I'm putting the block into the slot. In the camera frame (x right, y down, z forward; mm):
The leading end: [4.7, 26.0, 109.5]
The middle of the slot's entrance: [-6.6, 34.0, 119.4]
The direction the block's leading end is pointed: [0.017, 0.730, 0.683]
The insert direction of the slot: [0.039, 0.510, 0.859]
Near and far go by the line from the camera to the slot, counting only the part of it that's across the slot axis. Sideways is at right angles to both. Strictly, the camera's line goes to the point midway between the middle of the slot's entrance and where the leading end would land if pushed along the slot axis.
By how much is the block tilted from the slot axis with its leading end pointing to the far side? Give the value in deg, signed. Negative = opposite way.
-15.8
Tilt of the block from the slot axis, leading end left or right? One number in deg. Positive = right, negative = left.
-3.7
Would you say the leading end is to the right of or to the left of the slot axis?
Right
